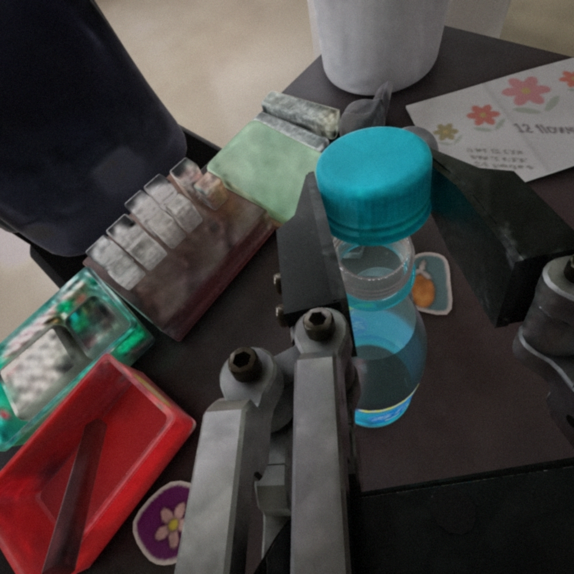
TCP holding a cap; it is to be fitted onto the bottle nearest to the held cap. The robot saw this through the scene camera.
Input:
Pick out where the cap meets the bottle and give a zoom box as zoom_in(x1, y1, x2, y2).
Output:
zoom_in(310, 140, 490, 320)
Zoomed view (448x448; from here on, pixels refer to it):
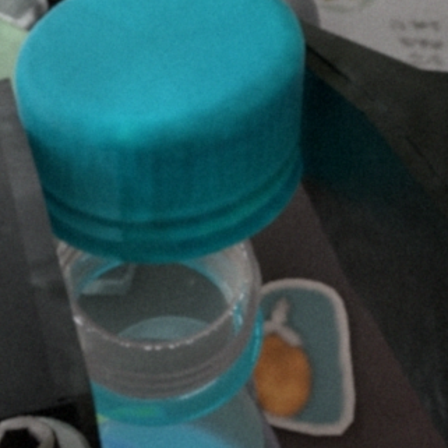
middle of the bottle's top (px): [152, 267]
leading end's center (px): [158, 165]
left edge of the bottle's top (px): [53, 265]
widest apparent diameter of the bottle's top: 201 px
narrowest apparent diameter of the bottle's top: 168 px
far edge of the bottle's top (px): [155, 185]
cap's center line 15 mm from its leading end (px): [153, 58]
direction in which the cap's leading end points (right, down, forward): [0.22, 0.59, 0.78]
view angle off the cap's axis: 48°
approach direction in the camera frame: [0.19, 0.42, 0.89]
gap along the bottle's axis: 8 mm
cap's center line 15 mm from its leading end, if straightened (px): [161, 76]
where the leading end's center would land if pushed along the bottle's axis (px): [156, 204]
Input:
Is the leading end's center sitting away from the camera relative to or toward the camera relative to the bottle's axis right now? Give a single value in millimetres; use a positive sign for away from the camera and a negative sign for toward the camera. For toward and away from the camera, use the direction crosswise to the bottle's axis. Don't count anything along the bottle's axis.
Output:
9
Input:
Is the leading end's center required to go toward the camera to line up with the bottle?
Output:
yes
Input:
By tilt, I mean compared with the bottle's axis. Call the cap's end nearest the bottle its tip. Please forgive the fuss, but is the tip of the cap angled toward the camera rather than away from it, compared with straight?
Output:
Yes
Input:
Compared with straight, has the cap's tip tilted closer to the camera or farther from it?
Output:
Closer to the camera.
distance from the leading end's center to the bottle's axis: 9 mm
